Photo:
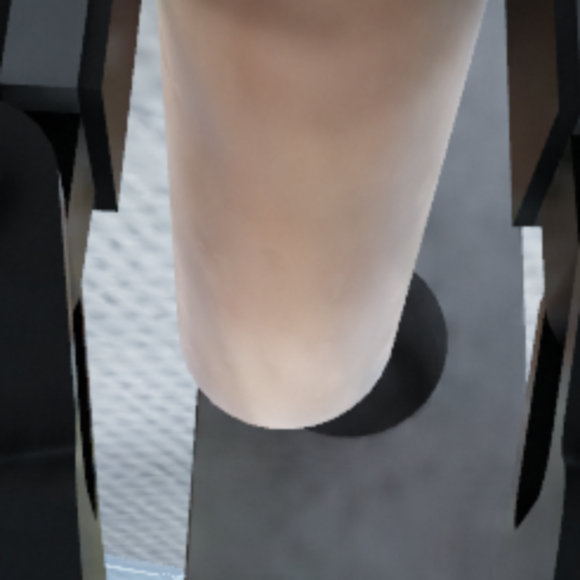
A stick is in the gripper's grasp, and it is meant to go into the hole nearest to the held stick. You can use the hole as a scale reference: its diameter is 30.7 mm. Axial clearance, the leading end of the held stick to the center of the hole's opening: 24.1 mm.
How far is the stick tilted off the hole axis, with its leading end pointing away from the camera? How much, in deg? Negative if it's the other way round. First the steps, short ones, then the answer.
Leading end at (286, 327)
50 mm back along its center line: (300, 192)
If it were straight, that would be at (299, 181)
The difference has a component of 10.5 px toward the camera
At about 8.04 px/mm, that's 10.5 / 8.04 = 1.3 mm
Its tail end leans asin(1.3 / 50) = 1° that way, so its leading end points away from the camera
=> 1

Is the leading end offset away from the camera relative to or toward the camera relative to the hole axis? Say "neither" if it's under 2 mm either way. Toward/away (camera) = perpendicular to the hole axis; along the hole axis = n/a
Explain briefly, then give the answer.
Leading end at (286, 327), hole at (348, 339)
Gap along the axis ≈ 24.1 mm
Pushed straight in, it lands at (282, 381)
Its miss has a component of 49.8 px toward the camera
Scale that way ≈ 6.44 px/mm
Offset = 49.8 / 6.44 = 7.7 mm
=> Toward

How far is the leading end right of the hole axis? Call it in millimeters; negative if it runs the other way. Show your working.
Leading end at (286, 327), hole at (348, 339)
Gap along the axis ≈ 24.1 mm
Pushed straight in, it lands at (282, 381)
Its miss has a component of 59.8 px left
Scale that way ≈ 6.58 px/mm
Offset = 59.8 / 6.58 = 9.1 mm
=> -9.1

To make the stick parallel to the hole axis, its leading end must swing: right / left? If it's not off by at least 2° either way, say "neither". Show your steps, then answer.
Leading end at (286, 327)
50 mm back along its center line: (300, 192)
If it were straight, that would be at (299, 181)
The difference has a component of 3.0 px right
At about 8.68 px/mm, that's 3.0 / 8.68 = 0.3 mm
Its tail end leans asin(0.3 / 50) = 0° that way
=> neither

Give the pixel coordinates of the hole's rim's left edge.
(248, 327)

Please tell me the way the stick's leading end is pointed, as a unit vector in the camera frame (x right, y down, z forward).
[-0.12, 0.51, 0.85]

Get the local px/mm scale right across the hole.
6.5

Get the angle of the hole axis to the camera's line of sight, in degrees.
19°

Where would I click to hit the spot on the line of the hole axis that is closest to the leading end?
(357, 282)

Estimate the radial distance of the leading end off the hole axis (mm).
11.9 mm

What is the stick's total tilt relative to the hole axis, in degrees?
2°
